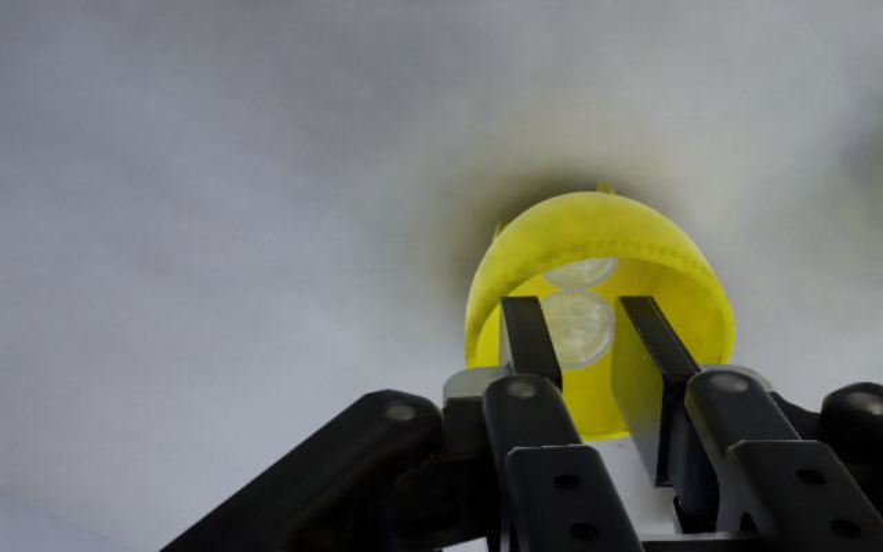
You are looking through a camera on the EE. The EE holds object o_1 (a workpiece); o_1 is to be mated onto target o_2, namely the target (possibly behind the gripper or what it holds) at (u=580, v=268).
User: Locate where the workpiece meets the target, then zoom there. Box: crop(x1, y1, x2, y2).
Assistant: crop(450, 170, 670, 390)
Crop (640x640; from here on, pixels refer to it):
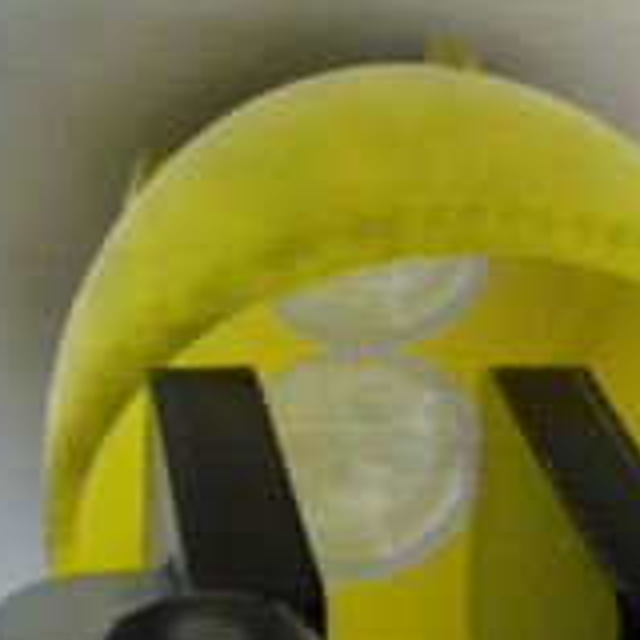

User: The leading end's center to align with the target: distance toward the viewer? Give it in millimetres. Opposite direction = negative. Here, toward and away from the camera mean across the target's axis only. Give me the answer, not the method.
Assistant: -7

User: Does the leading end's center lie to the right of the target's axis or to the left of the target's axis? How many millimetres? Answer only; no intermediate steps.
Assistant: 5 mm left

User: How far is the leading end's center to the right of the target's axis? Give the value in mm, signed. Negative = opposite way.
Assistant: -5
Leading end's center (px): x=343, y=441
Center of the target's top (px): x=378, y=286
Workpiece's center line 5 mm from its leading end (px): x=354, y=488
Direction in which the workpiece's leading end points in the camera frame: [-0.03, -0.61, 0.79]
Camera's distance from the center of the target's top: 20.1 cm
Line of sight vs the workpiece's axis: 42°
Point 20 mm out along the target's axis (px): x=415, y=451
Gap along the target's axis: 25 mm
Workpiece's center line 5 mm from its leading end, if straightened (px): x=352, y=489
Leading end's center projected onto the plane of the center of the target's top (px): x=302, y=228
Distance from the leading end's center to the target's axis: 9 mm
